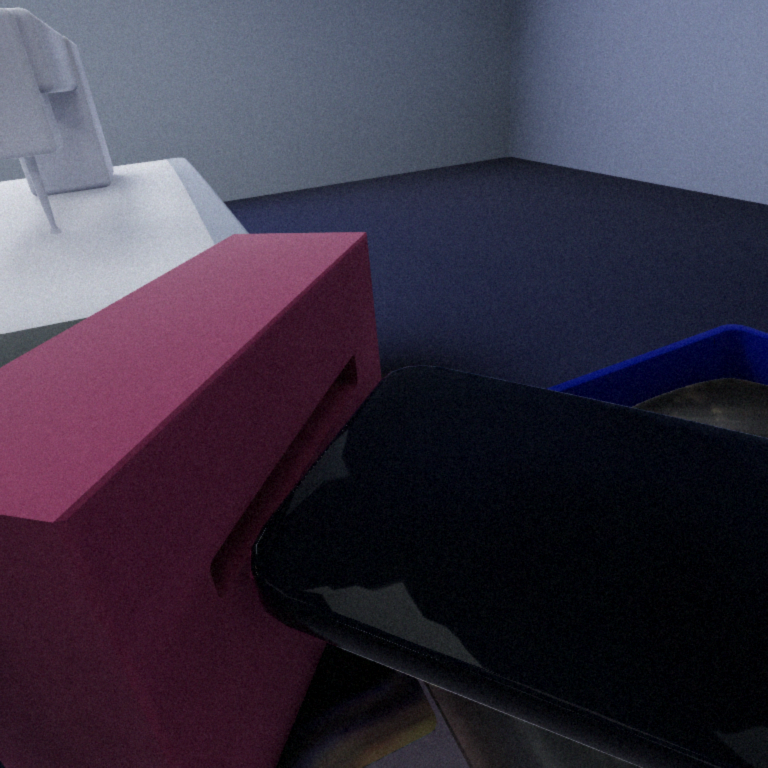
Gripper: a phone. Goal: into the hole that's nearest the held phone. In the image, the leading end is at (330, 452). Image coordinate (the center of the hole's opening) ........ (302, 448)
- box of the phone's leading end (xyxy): [244, 372, 387, 570]
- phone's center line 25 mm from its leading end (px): (432, 481)
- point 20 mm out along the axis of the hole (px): (380, 456)
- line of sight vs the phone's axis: 68°
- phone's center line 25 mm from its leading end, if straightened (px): (436, 462)

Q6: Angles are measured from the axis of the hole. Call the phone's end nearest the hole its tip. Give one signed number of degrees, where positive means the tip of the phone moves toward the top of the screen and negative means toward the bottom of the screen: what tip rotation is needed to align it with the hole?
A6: -10

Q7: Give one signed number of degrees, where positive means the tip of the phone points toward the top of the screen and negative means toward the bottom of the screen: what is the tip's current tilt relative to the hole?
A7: 10

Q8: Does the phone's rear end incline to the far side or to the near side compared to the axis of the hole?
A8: near side

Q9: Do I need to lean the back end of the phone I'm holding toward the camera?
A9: No.

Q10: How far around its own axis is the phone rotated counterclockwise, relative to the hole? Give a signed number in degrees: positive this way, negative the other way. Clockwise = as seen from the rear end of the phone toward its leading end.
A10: 1

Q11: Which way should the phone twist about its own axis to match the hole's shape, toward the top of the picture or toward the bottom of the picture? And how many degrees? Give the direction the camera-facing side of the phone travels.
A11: 1° up

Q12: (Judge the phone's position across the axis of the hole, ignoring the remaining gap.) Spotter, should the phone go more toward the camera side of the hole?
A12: No

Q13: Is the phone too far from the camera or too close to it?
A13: Too close to the camera, by 6 mm.
